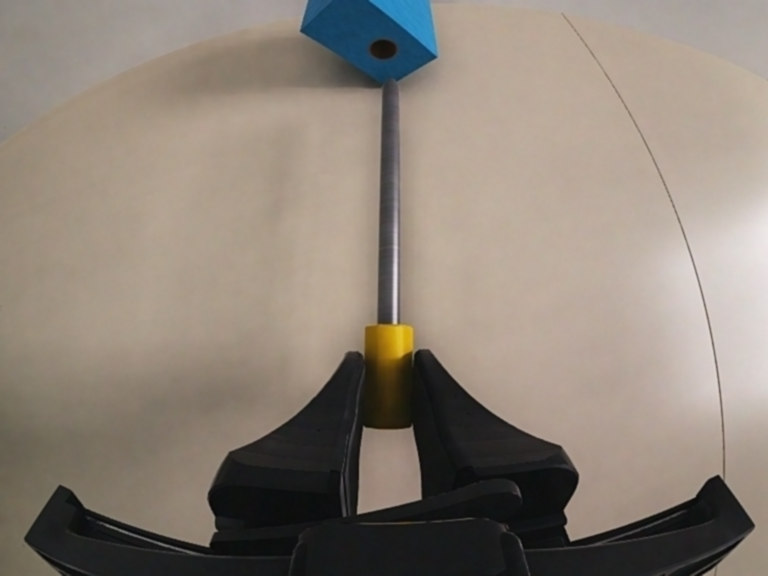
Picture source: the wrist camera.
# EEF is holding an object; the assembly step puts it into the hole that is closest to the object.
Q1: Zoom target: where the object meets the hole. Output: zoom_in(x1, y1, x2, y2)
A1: zoom_in(310, 0, 440, 130)
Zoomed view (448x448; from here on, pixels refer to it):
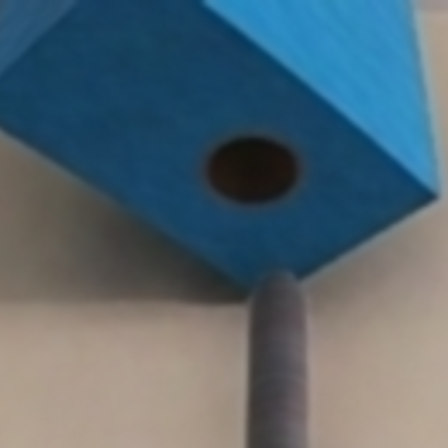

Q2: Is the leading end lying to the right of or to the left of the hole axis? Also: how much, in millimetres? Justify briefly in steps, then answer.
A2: Leading end at [278, 281], hole at [252, 171]
Gap along the axis ≈ 27.2 mm
Pushed straight in, it lands at [276, 162]
Its miss has a component of 24.5 px to the right
Scale that way ≈ 6.69 px/mm
Offset = 24.5 / 6.69 = 3.7 mm
Answer: 3.7 mm right
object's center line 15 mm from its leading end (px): [278, 357]
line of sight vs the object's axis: 44°
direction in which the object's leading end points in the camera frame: [0.01, -0.97, 0.23]
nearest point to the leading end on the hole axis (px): [251, 289]
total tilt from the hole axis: 1°
